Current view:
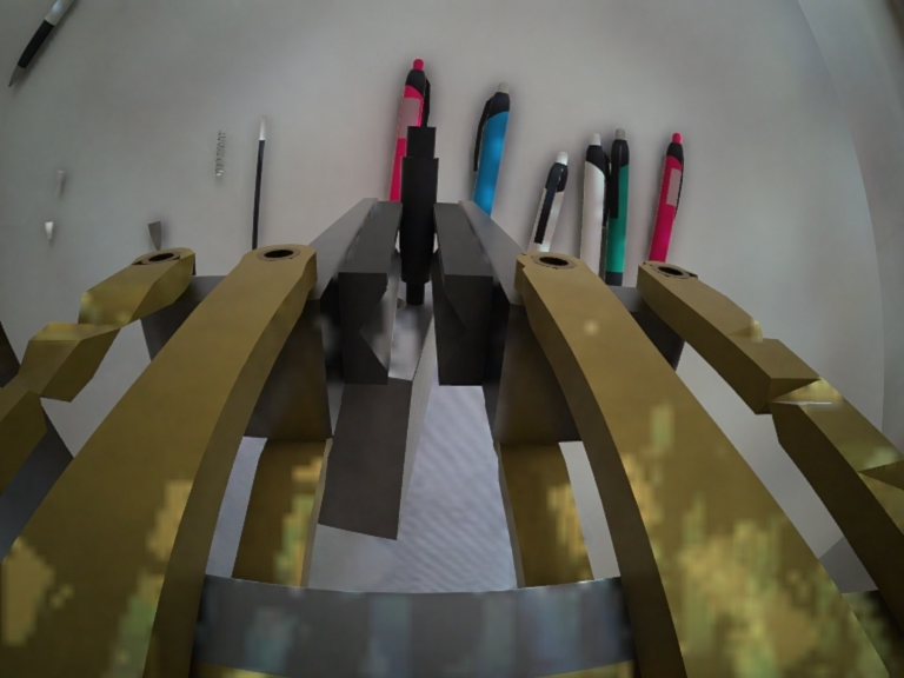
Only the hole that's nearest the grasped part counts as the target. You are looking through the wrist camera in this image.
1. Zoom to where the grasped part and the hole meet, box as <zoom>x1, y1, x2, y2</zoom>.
<zoom>340, 140, 540, 340</zoom>
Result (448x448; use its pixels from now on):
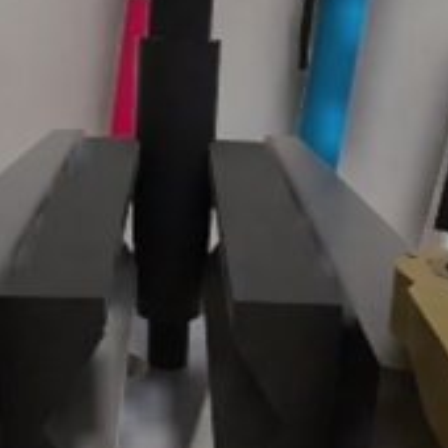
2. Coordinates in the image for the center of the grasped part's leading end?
(167, 362)
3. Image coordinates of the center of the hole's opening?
(103, 362)
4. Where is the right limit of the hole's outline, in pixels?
(146, 366)
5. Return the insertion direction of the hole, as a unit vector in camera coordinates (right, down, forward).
[-0.14, 0.89, 0.43]
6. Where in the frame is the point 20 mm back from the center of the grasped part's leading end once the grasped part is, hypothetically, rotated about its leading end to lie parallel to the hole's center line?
(183, 225)
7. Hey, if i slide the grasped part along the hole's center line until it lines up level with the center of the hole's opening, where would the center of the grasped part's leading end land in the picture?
(167, 367)
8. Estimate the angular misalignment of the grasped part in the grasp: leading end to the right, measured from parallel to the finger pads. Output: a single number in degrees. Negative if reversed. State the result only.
0
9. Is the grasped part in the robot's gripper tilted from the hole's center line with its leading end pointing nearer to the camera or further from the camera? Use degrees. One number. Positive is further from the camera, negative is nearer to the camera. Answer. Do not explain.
0
